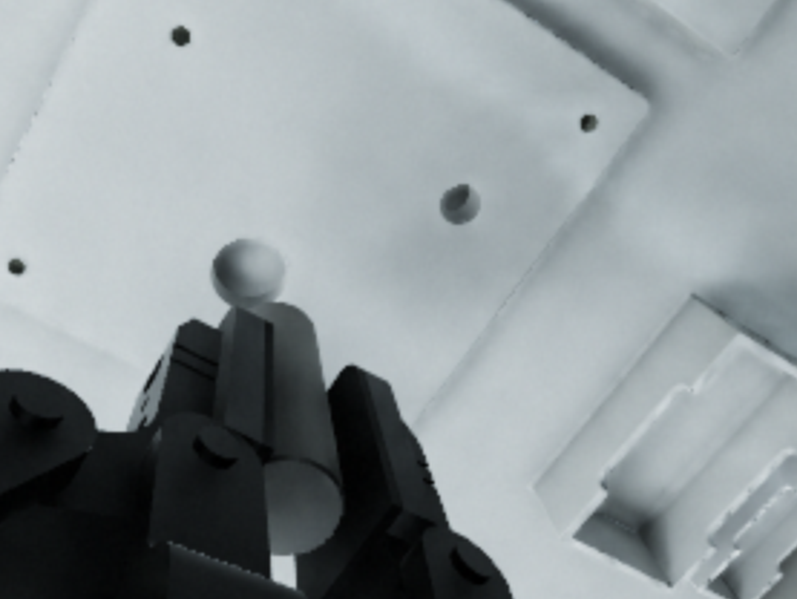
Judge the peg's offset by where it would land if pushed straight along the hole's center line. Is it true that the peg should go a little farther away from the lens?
No
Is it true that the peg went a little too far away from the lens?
Yes
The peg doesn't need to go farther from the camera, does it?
No, it doesn't.
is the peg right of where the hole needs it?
yes
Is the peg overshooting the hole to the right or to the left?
right
